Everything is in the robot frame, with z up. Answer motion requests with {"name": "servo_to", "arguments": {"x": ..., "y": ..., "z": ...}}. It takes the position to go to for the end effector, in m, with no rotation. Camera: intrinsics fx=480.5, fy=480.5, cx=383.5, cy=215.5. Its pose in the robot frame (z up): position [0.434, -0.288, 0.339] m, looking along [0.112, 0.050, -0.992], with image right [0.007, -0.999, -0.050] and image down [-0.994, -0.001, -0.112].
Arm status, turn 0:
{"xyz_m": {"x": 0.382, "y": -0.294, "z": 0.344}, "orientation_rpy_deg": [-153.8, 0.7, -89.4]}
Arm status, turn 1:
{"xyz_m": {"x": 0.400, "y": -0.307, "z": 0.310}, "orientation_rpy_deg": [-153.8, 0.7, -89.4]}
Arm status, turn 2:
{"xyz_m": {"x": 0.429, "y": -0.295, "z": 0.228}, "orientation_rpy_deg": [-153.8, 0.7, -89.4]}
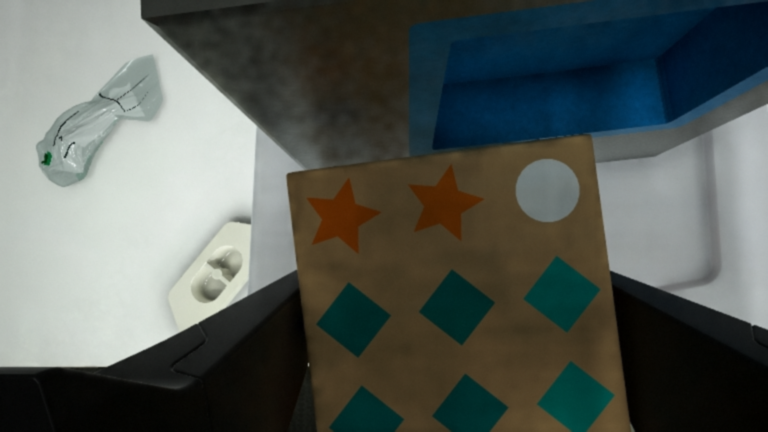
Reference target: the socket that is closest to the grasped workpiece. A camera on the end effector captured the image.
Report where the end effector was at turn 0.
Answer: {"x": 0.382, "y": -0.294, "z": 0.344}
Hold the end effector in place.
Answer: {"name": "servo_to", "arguments": {"x": 0.429, "y": -0.295, "z": 0.228}}
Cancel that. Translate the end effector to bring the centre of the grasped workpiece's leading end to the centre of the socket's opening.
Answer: {"name": "servo_to", "arguments": {"x": 0.438, "y": -0.326, "z": 0.252}}
